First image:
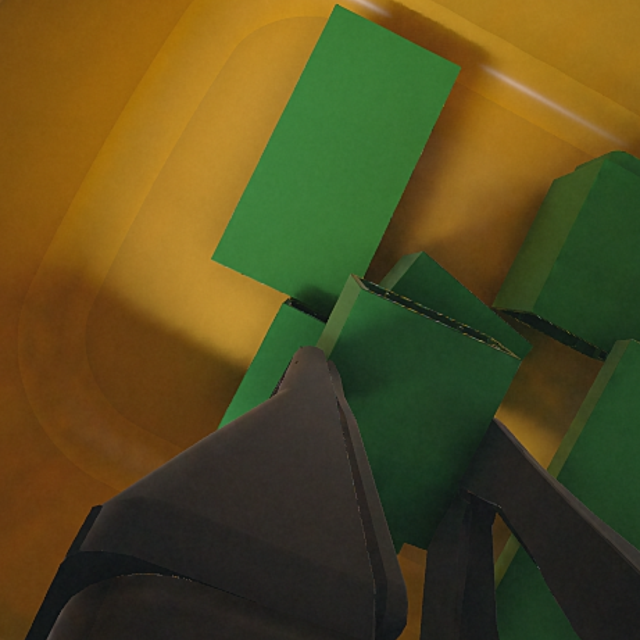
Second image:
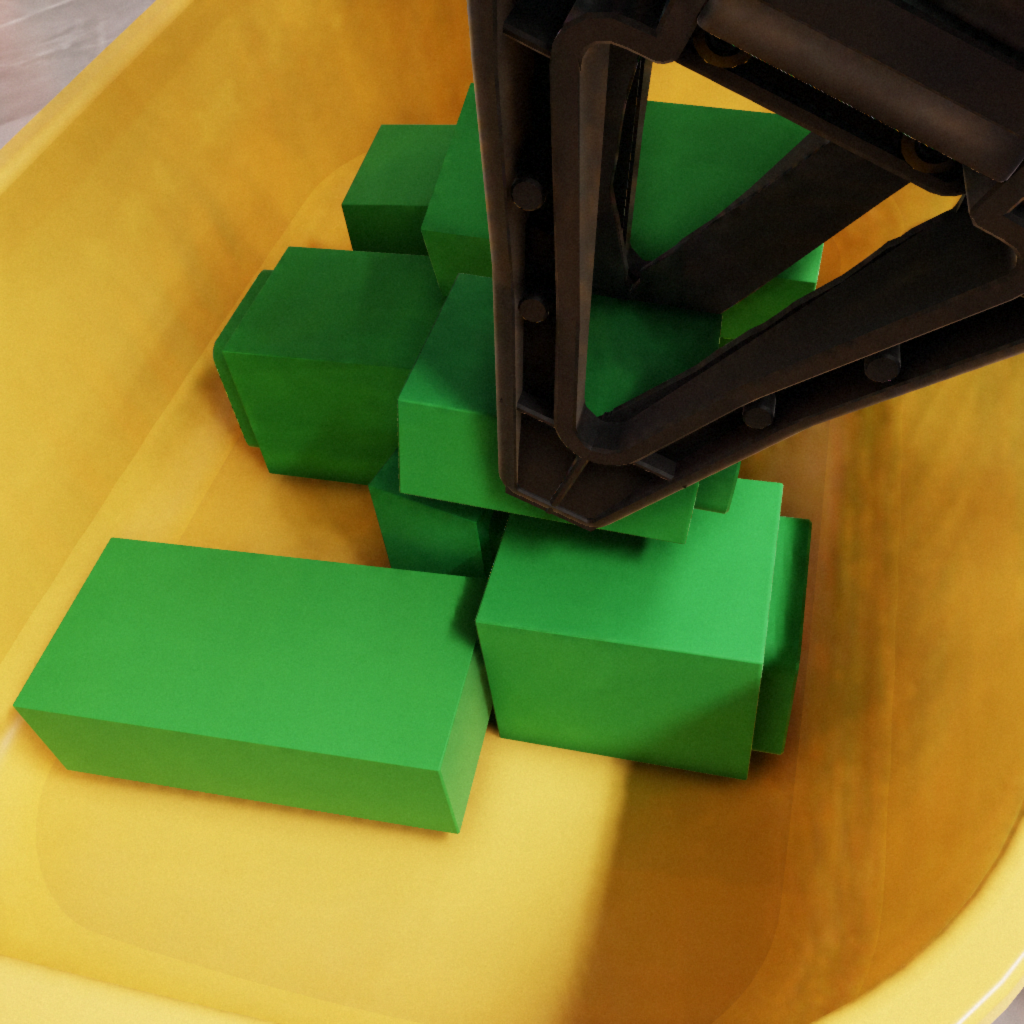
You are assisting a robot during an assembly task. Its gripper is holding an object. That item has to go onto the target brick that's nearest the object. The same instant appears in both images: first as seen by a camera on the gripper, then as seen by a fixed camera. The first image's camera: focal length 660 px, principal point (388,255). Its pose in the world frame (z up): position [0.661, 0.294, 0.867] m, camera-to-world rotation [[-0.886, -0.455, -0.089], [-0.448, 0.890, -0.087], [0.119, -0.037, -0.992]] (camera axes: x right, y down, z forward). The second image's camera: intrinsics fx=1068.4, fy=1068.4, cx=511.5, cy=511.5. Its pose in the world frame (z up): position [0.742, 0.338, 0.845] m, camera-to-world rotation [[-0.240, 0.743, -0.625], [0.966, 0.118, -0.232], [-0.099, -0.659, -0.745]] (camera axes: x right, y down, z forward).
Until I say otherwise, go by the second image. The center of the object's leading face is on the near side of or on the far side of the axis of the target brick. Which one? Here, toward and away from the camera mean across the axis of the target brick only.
far side
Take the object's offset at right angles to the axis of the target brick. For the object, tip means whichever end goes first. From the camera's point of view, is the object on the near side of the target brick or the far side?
The far side.
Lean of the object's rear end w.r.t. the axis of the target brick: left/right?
right
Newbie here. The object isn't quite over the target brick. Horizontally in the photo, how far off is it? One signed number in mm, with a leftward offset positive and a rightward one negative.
+10 mm
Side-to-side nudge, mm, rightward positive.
10 mm
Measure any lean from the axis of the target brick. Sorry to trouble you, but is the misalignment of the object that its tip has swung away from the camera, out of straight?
No
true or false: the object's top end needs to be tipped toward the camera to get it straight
true
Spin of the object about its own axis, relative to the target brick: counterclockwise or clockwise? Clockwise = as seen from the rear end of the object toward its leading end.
counterclockwise
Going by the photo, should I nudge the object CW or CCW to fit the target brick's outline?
Nudge it 2.2° CW.
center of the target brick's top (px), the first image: (309,419)
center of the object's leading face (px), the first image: (380,393)
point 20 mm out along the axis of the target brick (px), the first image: (308,443)
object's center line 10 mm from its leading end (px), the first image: (390,412)
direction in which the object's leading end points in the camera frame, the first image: [-0.18, -0.14, 0.97]
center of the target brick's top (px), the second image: (634,548)
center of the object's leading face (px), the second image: (560,445)
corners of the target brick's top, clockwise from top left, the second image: (527,453), (785,481), (765,665), (472,622)
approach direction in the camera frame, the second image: [0.10, 0.66, 0.75]
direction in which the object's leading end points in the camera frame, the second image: [-0.06, 0.73, 0.68]
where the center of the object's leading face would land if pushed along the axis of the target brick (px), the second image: (564,489)
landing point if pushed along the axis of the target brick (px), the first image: (376,386)
